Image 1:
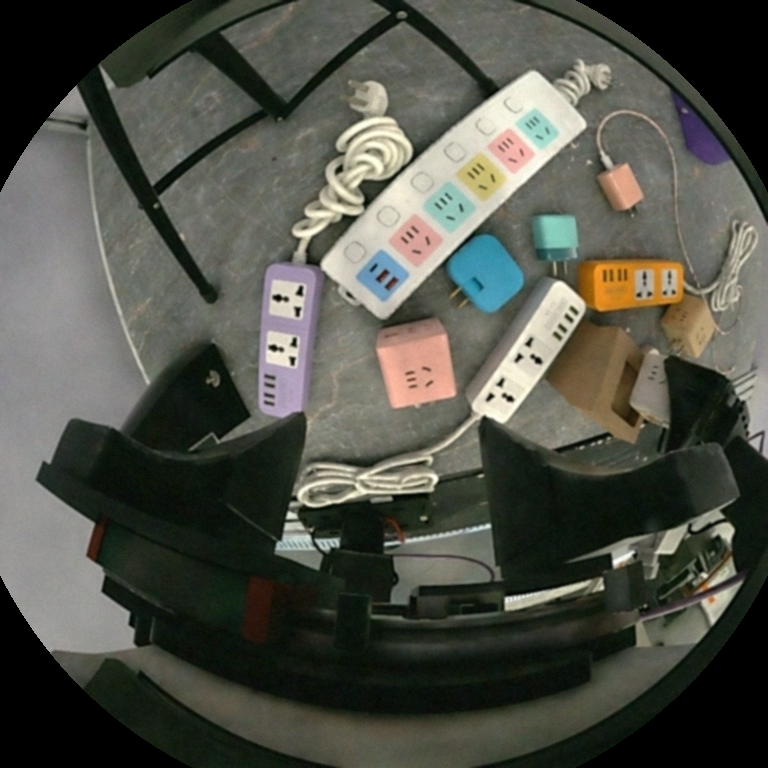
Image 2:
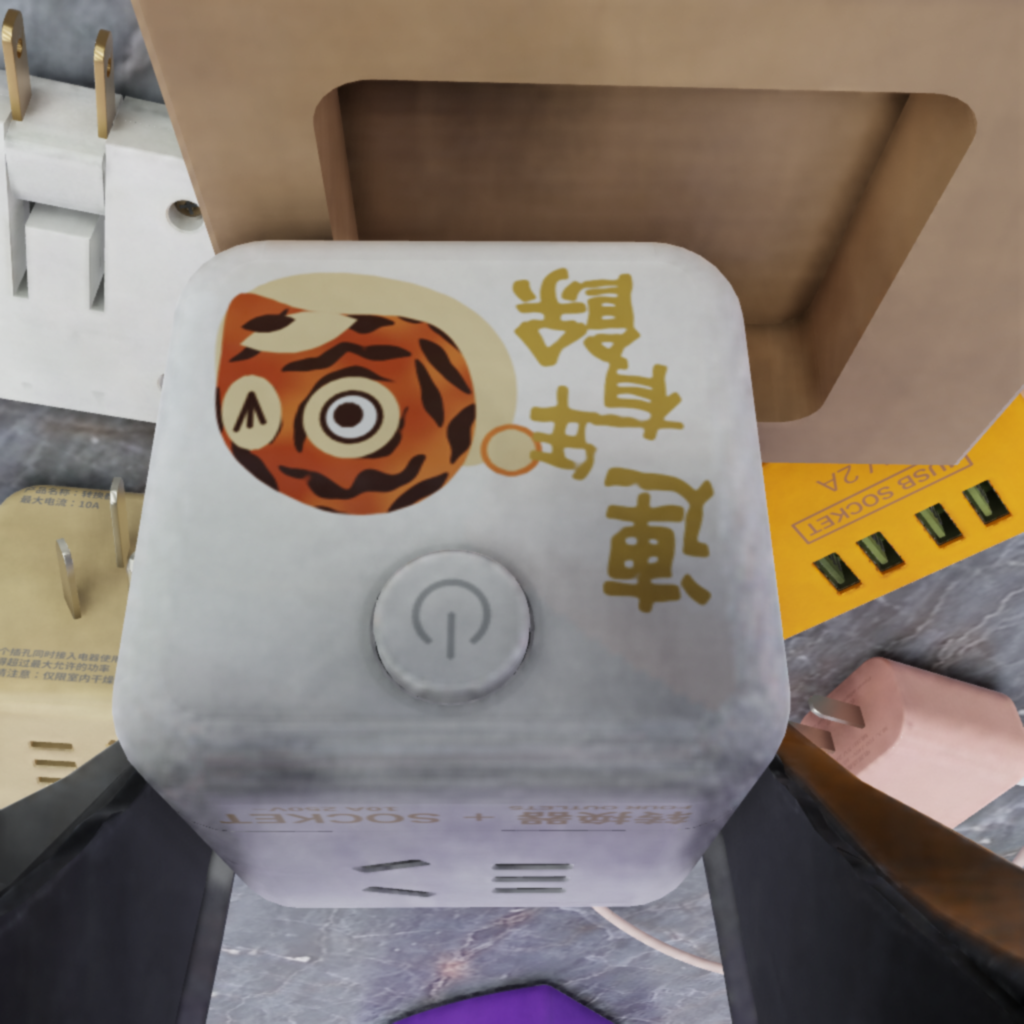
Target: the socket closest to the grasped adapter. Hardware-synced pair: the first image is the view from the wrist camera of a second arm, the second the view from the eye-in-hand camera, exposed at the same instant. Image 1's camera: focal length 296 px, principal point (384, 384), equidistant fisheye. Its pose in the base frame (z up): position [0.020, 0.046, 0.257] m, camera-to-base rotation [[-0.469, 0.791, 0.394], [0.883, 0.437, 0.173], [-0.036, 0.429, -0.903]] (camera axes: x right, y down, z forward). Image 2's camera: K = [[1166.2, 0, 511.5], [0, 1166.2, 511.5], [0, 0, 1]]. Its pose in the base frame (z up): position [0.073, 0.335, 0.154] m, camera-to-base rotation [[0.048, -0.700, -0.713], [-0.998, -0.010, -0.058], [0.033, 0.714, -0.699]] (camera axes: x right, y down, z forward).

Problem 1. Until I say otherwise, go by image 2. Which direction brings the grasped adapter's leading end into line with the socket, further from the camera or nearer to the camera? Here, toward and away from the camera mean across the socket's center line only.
Nearer
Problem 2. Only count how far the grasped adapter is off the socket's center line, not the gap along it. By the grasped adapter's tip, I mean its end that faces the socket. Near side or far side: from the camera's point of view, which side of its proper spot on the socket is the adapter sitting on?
Far side
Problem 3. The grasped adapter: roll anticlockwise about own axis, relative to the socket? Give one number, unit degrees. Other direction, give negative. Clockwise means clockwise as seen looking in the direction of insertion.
+1
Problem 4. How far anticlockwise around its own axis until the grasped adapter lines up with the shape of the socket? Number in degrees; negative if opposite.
-1
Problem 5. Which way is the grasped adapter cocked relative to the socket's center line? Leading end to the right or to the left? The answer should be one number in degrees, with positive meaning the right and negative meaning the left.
-1
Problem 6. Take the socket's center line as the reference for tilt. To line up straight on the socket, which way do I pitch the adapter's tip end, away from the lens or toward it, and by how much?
Toward the lens, 4°
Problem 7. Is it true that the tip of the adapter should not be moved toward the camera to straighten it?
No
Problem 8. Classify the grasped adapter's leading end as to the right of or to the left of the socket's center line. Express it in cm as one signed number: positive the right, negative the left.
-1.8
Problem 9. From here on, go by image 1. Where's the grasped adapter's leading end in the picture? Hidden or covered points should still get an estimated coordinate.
(645, 386)
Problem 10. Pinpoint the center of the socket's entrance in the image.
(632, 392)
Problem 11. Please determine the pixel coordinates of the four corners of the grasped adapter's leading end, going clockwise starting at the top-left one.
(644, 353), (661, 373), (645, 417), (627, 401)
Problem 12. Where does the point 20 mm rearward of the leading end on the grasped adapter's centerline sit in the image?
(659, 390)
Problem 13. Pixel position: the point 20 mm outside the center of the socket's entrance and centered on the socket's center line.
(647, 395)
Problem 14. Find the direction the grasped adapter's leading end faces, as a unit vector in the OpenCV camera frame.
[-0.11, -0.19, 0.97]
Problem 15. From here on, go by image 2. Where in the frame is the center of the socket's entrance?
(615, 288)
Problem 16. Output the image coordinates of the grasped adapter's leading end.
(466, 382)
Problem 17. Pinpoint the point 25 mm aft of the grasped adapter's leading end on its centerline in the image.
(463, 566)
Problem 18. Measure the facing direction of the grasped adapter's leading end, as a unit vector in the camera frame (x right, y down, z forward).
[-0.01, -0.88, 0.47]
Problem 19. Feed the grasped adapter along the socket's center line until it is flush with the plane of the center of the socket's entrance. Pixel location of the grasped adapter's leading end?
(466, 352)
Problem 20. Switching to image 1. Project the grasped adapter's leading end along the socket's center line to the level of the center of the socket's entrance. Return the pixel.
(642, 386)
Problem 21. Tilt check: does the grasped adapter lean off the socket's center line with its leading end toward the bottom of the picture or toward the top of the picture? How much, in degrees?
4 degrees up
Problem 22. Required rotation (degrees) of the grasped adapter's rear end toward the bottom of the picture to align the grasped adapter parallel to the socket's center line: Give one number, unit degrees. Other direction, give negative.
-4
